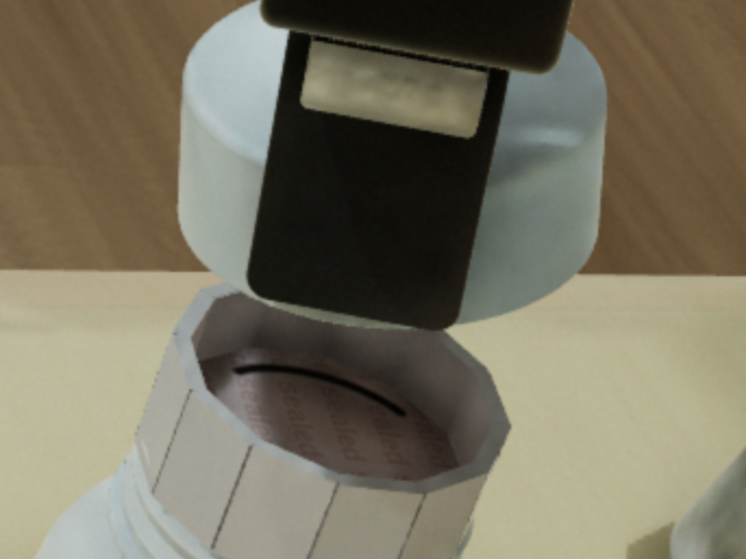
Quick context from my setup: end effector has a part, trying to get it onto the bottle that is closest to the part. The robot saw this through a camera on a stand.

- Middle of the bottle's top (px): [343, 379]
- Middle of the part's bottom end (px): [387, 216]
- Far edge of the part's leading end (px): [426, 114]
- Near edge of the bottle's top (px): [306, 474]
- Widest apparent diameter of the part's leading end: 419 px
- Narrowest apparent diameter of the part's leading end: 219 px
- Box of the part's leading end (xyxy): [177, 110, 596, 331]
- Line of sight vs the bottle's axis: 57°
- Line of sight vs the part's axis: 59°
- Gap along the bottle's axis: 22 mm
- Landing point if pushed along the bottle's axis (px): [325, 377]
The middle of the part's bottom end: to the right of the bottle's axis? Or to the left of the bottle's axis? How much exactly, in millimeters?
Left, 2 mm
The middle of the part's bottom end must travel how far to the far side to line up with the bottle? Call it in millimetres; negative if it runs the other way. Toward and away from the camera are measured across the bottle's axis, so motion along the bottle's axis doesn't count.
1
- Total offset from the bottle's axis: 2 mm
